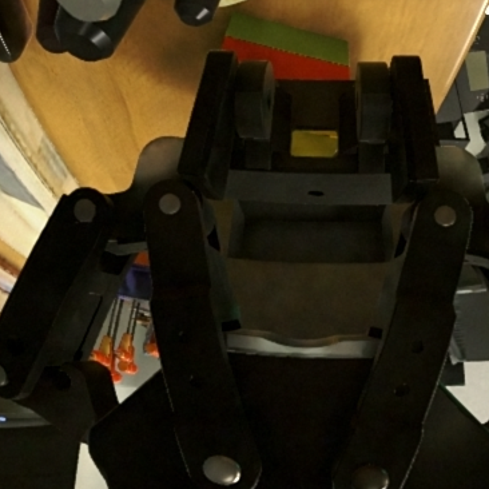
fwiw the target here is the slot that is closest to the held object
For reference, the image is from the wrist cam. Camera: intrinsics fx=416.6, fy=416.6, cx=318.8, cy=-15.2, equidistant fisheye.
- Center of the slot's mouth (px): (311, 229)
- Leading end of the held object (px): (317, 162)
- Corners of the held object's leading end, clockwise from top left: (222, 120), (414, 121), (424, 202), (209, 200)
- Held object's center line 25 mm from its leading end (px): (315, 132)
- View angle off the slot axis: 21°
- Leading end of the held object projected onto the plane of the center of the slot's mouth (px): (318, 221)

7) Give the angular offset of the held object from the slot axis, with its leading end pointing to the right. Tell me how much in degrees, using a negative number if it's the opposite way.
1

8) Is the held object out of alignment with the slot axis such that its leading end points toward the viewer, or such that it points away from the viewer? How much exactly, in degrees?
Away, 7°

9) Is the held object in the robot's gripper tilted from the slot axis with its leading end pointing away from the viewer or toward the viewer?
Away

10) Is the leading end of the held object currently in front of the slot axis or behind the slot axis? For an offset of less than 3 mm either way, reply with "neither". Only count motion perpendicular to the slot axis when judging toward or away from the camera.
Behind

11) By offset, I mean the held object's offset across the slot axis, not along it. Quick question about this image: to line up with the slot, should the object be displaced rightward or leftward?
It should be displaced leftward.
